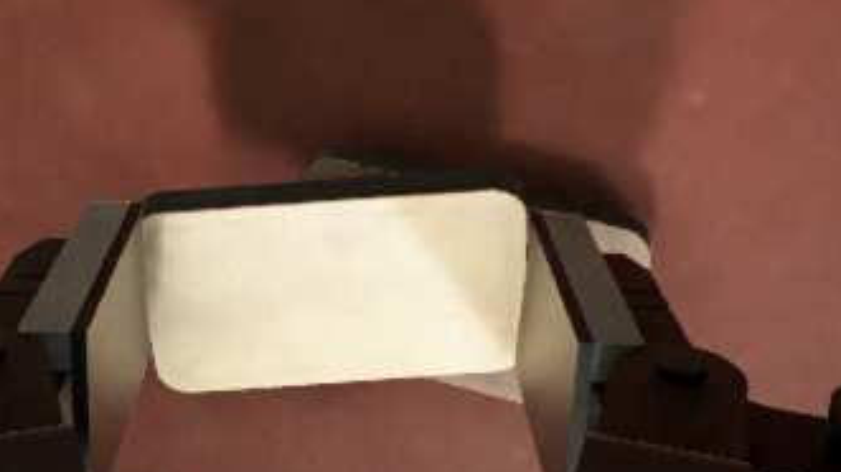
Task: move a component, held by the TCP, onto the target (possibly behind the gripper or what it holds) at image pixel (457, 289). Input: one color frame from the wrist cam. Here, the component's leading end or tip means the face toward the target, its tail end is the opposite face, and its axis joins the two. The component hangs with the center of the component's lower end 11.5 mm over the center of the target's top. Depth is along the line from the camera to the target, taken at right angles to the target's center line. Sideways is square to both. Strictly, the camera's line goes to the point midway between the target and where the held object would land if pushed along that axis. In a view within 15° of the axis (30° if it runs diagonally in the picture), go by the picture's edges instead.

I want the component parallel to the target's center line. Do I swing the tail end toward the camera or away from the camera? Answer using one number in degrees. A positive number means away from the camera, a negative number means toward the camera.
-6.3
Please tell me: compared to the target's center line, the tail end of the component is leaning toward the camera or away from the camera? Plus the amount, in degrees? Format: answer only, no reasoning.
Away, 6.3°
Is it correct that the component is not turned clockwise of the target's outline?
Yes
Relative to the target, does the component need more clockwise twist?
Yes.
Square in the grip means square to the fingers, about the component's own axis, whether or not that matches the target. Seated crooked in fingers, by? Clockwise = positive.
-6.9°
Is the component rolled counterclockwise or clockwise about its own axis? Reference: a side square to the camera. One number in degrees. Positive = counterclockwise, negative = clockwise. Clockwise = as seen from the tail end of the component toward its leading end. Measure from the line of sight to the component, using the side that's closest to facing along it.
6.7
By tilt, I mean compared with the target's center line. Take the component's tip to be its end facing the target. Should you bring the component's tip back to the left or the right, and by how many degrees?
The right, 19.6°
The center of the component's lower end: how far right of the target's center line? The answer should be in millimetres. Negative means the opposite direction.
-14.9
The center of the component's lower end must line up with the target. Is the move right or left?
Right
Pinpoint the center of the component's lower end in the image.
(335, 271)
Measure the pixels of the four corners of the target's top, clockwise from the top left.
(301, 149), (659, 234), (611, 429), (274, 339)
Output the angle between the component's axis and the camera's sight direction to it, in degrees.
38.6°
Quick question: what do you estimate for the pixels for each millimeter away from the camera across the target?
6.7
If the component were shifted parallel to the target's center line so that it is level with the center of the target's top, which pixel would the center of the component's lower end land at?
(359, 237)
